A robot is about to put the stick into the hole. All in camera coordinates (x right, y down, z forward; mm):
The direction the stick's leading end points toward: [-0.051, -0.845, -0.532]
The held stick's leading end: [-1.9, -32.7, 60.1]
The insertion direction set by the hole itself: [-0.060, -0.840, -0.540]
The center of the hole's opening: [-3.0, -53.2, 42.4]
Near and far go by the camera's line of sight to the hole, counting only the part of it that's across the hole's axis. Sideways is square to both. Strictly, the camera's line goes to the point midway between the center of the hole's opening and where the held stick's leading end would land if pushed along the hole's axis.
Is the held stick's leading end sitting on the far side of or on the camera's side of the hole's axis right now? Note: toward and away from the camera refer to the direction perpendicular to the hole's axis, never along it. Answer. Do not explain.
Far side

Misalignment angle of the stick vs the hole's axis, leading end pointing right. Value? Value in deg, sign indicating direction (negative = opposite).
1

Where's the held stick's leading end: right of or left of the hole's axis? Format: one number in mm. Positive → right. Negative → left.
-0.5
